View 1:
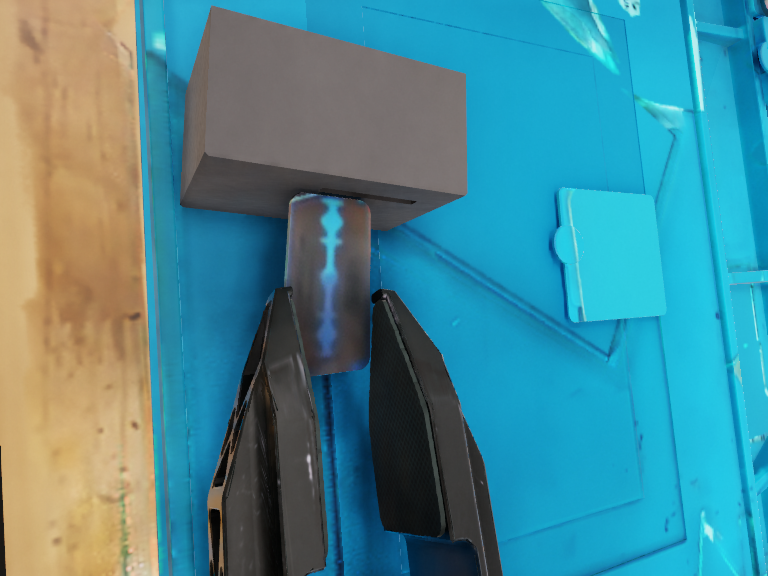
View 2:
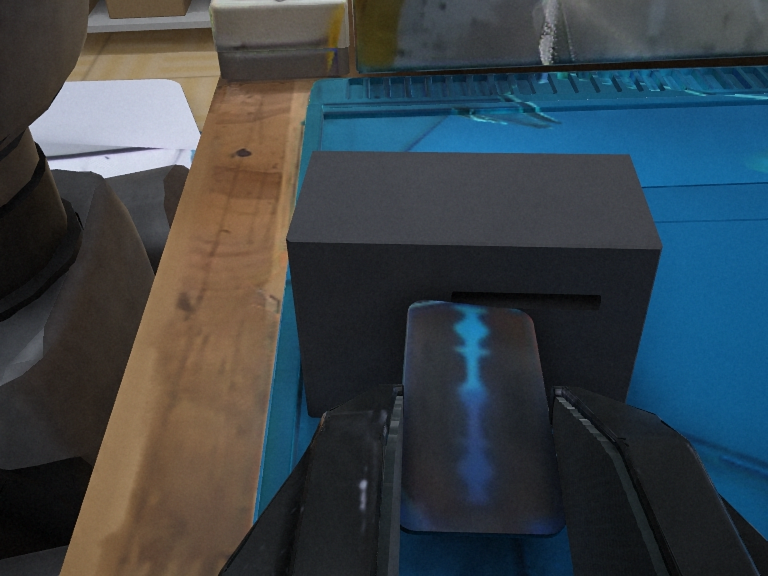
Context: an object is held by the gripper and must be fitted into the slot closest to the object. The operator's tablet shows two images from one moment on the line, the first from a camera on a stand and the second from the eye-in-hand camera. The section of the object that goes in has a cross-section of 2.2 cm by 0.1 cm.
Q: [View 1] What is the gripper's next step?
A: Tilt the object's back end 7° nearer to the camera, pivoting on its leading end. Turn it 8° anticlockwise, as seen from its back end. Move the object 0.84 cm to the right and 0.30 cm further from the camera. Then guide it straight in.
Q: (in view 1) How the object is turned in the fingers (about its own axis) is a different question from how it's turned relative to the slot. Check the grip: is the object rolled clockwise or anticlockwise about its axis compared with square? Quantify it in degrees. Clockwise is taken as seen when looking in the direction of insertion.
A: 7° clockwise
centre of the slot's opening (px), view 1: [369, 196]
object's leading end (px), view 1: [332, 196]
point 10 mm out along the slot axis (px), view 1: [368, 238]
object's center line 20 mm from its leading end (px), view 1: [328, 284]
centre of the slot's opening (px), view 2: [525, 300]
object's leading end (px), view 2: [470, 305]
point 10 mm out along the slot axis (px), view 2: [529, 341]
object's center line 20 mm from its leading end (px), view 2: [473, 404]
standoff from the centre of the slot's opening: 0.10 cm
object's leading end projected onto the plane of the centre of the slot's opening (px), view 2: [470, 301]
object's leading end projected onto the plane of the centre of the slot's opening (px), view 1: [332, 191]
